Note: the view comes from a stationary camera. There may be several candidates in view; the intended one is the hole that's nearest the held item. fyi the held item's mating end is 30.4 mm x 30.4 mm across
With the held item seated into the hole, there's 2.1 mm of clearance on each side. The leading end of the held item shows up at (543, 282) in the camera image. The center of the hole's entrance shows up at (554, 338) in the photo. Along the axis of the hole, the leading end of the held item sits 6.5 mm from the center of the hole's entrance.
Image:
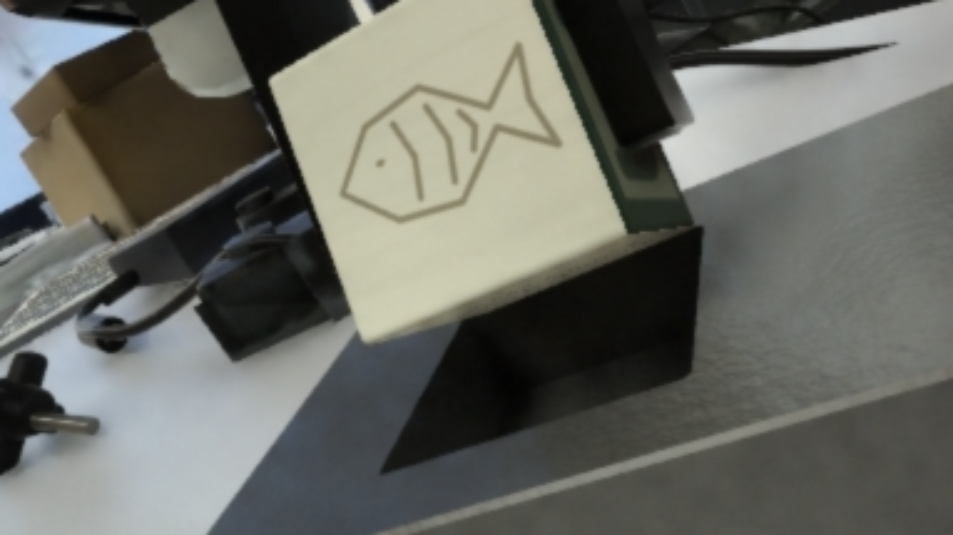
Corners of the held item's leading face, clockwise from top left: (361, 348), (632, 235), (697, 226), (482, 314)
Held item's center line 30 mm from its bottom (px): (448, 38)
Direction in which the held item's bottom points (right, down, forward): [0.36, 0.92, -0.16]
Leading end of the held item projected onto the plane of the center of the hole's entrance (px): (570, 331)
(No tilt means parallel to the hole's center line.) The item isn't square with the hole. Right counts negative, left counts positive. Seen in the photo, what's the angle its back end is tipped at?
-7.5°
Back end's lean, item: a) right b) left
a
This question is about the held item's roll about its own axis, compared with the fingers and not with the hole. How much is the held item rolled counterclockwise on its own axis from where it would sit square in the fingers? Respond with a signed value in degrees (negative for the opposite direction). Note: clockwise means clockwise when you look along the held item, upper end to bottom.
-1.9
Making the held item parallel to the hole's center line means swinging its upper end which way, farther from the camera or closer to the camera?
Closer
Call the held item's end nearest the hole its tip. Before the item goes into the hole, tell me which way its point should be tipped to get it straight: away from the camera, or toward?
Away
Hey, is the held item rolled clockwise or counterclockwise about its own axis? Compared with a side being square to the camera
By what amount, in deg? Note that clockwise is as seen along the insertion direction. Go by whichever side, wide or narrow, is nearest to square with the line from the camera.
Clockwise, 20.5°
